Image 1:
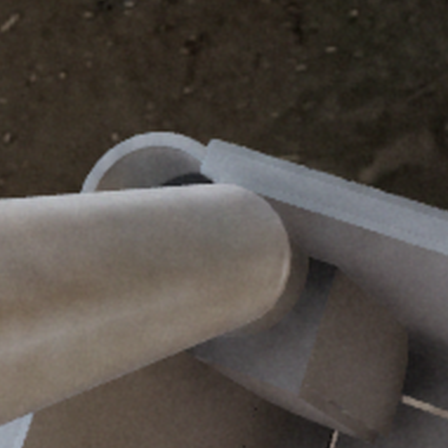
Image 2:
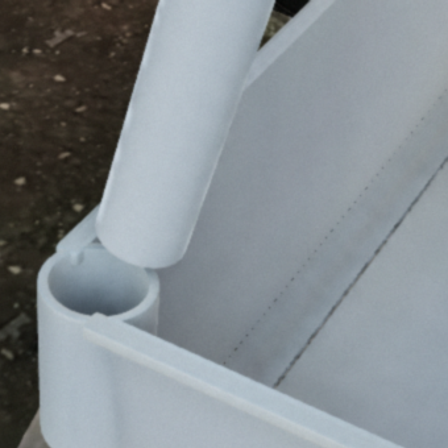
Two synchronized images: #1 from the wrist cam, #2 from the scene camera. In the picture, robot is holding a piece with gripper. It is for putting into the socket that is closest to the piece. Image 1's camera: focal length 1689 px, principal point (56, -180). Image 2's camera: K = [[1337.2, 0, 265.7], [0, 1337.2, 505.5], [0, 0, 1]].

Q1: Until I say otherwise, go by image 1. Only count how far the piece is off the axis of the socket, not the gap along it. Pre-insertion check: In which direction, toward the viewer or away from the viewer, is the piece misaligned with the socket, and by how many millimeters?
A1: Toward the viewer, 9.6 mm
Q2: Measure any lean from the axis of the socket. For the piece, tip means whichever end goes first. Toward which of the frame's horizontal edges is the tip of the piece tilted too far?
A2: Toward the top edge
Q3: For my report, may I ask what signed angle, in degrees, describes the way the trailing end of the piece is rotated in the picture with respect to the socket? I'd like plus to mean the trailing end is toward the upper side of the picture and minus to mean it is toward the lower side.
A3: -9°
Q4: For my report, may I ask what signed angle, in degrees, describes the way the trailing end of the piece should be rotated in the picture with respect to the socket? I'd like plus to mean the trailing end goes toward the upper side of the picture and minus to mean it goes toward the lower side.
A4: +9°
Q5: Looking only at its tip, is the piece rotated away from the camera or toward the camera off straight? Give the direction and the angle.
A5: Away from the camera, 8°
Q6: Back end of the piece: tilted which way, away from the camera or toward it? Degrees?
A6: Toward the camera, 8°
